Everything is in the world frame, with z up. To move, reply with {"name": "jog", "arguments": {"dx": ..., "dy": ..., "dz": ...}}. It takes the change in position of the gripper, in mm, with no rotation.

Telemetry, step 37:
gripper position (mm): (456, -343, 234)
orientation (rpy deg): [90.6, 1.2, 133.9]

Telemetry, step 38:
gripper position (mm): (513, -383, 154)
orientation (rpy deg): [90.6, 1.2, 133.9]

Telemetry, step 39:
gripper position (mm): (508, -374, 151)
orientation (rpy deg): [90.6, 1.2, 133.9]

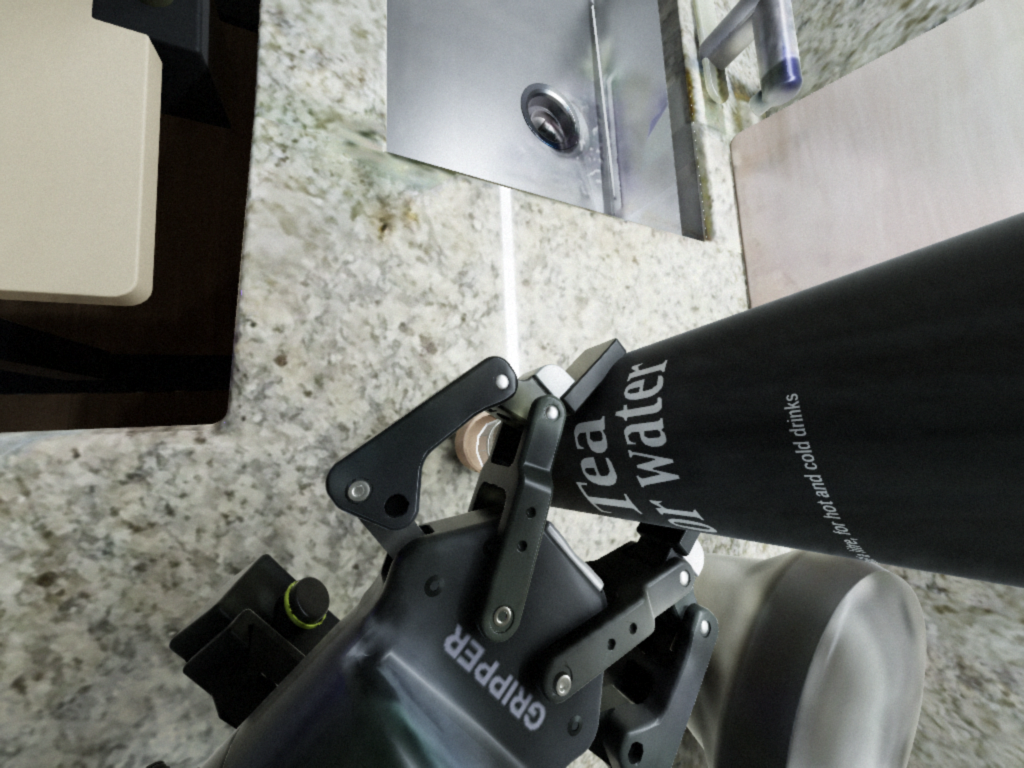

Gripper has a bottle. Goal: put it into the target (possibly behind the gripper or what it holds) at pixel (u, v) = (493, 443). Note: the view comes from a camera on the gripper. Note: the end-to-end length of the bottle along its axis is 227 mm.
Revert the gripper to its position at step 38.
{"name": "jog", "arguments": {"dx": 5, "dy": -9, "dz": 3}}
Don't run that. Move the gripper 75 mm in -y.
{"name": "jog", "arguments": {"dx": 0, "dy": -75, "dz": 0}}
